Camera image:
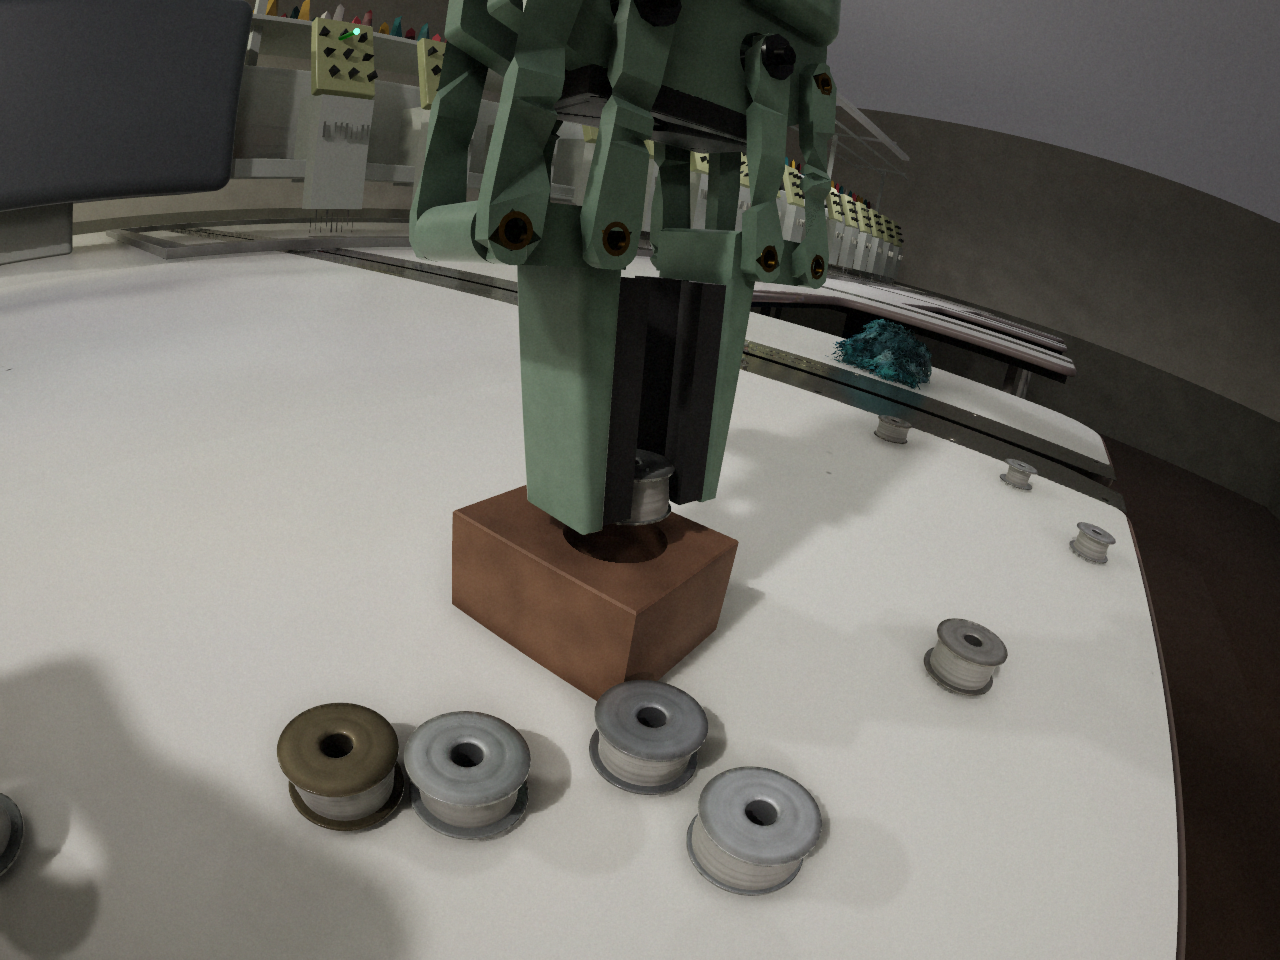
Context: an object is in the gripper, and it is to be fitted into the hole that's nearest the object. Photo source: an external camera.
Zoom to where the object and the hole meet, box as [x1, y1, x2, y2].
[530, 420, 720, 610]
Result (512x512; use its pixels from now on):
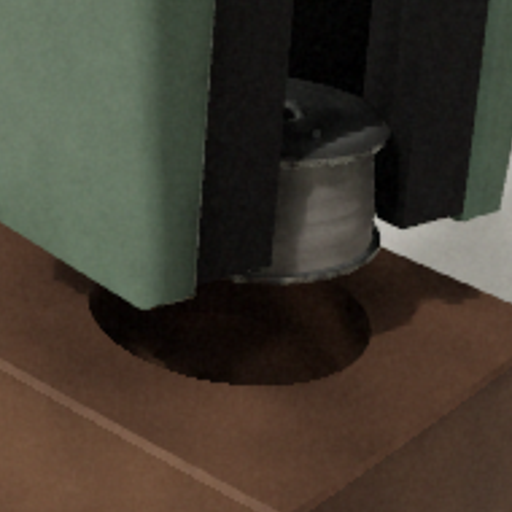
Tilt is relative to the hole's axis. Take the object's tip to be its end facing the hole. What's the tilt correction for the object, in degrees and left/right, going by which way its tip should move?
4° left
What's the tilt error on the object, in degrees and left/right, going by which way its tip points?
4° right
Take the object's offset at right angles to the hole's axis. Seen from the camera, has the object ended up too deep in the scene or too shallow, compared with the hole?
Too deep
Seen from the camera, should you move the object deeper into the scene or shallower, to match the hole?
Shallower
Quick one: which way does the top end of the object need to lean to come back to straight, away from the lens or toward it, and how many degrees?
Toward the lens, 3°
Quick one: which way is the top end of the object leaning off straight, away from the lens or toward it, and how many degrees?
Away from the lens, 3°
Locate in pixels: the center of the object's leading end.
(251, 237)
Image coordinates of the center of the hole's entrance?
(230, 310)
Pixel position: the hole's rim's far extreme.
(240, 248)
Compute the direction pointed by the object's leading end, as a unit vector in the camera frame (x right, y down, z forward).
[-0.09, 0.94, 0.34]
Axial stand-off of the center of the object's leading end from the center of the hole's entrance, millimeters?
6.3 mm
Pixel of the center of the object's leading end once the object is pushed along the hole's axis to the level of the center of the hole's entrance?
(241, 302)
